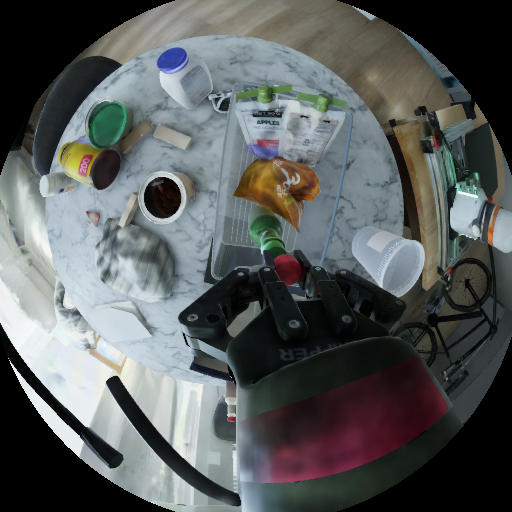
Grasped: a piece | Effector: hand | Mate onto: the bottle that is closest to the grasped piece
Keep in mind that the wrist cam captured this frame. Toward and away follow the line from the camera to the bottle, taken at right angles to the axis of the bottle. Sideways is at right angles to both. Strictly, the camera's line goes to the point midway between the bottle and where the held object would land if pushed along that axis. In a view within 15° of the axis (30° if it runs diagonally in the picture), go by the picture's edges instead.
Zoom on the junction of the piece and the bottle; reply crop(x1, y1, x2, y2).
crop(230, 210, 330, 310)
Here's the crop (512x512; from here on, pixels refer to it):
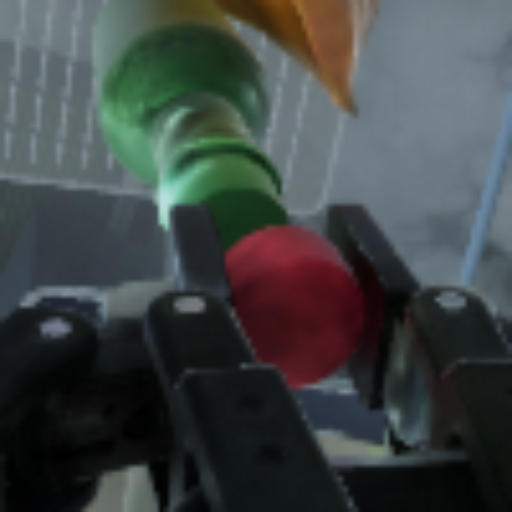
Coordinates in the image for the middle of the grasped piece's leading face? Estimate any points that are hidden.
(278, 289)
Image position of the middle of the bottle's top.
(236, 239)
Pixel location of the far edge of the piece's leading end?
(300, 344)
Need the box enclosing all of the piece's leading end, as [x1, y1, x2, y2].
[209, 224, 347, 349]
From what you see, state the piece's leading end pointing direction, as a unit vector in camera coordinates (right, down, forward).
[-0.07, -0.41, 0.91]
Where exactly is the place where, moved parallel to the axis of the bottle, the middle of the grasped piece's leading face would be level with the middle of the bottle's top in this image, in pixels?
(258, 242)
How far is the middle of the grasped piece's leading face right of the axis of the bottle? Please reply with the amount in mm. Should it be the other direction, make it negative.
3.7
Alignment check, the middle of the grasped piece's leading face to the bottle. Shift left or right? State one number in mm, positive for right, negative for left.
-3.7
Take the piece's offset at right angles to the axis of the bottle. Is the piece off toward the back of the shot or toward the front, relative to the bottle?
Toward the back
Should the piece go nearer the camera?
Yes
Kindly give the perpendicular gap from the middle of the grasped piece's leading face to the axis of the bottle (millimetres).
4.3
